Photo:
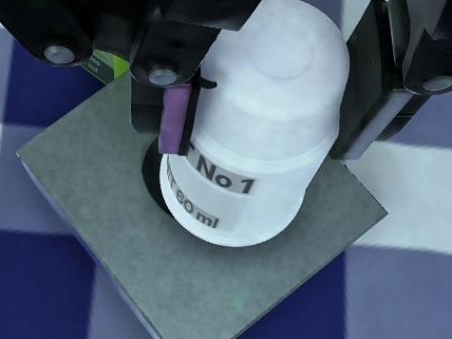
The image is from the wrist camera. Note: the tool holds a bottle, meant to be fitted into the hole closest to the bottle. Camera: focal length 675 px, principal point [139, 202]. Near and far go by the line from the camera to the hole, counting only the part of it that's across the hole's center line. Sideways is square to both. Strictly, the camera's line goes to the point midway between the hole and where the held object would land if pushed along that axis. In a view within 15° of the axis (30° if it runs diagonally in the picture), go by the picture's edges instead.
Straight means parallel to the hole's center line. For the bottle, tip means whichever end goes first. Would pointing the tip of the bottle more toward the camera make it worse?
Yes
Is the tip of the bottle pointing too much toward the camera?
Yes
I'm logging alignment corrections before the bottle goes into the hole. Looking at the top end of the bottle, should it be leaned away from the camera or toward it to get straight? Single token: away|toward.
toward
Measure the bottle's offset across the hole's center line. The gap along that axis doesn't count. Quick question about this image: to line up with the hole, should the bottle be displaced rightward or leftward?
It should be displaced leftward.
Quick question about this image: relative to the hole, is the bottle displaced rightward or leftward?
It's displaced rightward.
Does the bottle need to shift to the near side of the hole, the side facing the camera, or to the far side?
far
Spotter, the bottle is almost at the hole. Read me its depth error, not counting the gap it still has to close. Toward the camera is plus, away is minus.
+5.2 mm
